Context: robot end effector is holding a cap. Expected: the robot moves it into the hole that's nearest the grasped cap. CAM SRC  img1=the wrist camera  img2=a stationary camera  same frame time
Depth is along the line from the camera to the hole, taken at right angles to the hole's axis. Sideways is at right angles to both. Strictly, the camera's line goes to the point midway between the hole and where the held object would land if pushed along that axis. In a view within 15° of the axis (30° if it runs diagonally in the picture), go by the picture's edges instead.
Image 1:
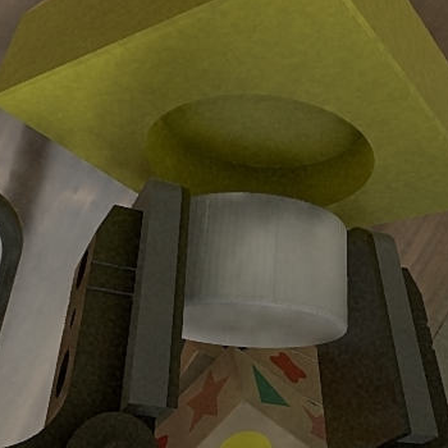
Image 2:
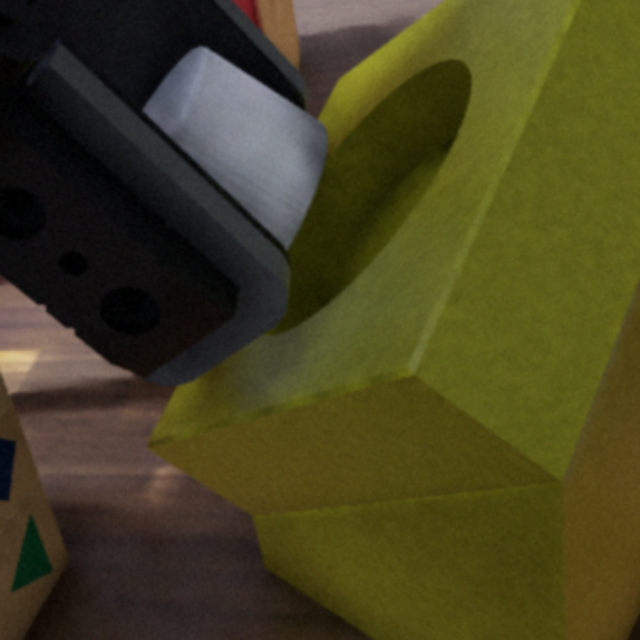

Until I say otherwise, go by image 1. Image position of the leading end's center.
(252, 229)

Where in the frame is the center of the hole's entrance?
(258, 162)

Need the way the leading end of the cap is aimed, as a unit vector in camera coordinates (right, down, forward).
[0.05, -0.84, 0.55]

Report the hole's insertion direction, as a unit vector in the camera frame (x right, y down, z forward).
[0.07, -0.79, 0.61]

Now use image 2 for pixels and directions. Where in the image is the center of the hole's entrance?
(351, 198)

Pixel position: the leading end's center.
(244, 245)

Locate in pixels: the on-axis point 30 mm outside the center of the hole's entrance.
(166, 56)

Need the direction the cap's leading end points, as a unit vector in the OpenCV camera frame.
[0.84, 0.46, 0.28]

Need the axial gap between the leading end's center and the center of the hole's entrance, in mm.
7.5

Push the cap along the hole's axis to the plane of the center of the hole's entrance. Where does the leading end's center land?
(288, 277)

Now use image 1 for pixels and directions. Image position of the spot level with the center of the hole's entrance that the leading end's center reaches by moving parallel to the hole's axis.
(255, 194)

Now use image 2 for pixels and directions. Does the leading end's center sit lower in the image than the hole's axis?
yes

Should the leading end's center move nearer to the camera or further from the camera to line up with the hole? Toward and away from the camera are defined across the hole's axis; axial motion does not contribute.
nearer

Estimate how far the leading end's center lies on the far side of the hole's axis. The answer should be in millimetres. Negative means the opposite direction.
1.2

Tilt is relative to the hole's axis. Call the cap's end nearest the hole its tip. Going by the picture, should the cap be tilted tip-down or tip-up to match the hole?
tip-down

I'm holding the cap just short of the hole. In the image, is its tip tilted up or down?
Up
